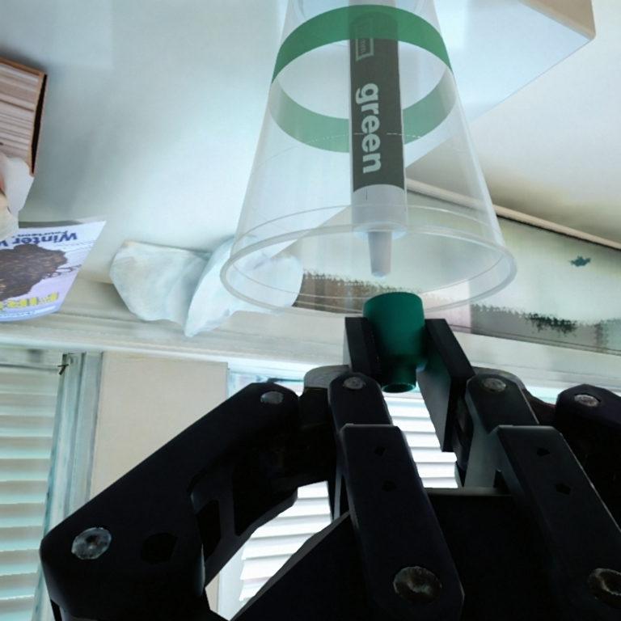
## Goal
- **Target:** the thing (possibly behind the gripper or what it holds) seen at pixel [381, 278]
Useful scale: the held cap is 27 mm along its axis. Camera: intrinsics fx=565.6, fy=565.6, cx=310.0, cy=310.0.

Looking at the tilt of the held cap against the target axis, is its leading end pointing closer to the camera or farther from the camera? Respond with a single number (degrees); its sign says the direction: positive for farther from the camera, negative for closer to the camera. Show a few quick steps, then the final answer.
If it were straight, the held cap would be seen about 75° from end-on
It's seen about 63° from end-on
Its tail end leans 75 - 63 = 12° closer to the camera, so its leading end points farther from the camera
Answer: 12
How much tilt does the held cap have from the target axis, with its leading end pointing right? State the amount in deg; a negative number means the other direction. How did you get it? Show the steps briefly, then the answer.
Leading end at (391, 303)
20 mm back along its center line: (396, 364)
If it were straight, that would be at (394, 368)
The difference has a component of 2.0 px right
At about 3.44 px/mm, that's 2.0 / 3.44 = 0.6 mm
Its tail end leans asin(0.6 / 20) = 2° that way, so its leading end points left
Answer: -2
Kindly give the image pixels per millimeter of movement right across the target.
3.2
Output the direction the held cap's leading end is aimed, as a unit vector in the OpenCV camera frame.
[0.00, -0.90, 0.44]
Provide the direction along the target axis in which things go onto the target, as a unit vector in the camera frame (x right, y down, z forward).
[0.00, -0.97, 0.25]
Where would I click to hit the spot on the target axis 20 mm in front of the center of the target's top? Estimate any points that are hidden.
(382, 341)
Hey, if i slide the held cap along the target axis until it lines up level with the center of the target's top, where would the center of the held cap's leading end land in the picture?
(390, 277)
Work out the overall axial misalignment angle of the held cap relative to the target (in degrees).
12 degrees
